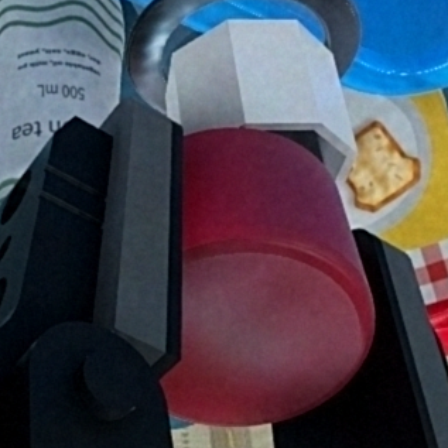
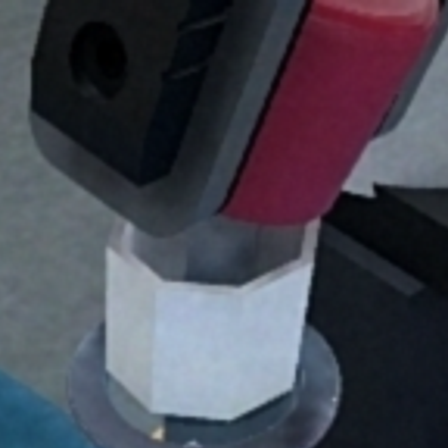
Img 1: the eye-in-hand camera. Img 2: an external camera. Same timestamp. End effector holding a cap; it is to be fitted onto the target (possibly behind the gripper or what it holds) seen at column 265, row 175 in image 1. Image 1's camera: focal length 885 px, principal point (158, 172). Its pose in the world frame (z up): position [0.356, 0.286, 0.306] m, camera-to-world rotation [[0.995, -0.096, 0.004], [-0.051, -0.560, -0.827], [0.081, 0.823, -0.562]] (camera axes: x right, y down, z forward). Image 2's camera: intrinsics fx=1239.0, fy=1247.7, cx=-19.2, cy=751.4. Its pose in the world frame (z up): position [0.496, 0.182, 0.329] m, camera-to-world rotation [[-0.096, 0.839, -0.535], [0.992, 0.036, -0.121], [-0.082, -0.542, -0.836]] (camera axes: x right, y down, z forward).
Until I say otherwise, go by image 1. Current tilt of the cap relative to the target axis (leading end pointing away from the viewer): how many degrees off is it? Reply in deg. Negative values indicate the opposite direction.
21.8
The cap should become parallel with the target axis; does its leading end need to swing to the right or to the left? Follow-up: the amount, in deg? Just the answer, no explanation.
left, 0.1 degrees
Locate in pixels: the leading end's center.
(226, 226)
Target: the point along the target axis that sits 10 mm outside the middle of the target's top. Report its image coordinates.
(277, 241)
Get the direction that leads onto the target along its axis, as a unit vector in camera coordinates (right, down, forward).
[-0.08, -0.82, 0.56]
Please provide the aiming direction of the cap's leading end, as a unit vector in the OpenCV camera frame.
[-0.01, -0.56, 0.83]
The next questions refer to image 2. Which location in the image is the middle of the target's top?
(214, 227)
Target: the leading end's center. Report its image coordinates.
(215, 137)
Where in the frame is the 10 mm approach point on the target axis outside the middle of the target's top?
(221, 141)
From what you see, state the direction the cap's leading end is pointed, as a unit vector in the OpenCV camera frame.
[-0.29, 0.53, 0.80]
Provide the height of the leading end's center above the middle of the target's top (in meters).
0.0069 m
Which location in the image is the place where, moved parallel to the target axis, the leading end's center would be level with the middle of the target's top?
(211, 195)
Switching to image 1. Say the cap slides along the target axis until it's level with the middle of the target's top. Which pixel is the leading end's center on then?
(220, 181)
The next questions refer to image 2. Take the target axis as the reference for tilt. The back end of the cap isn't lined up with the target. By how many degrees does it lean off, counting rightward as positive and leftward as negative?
+21.4°
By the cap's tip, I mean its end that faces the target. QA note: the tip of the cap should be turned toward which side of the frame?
Right
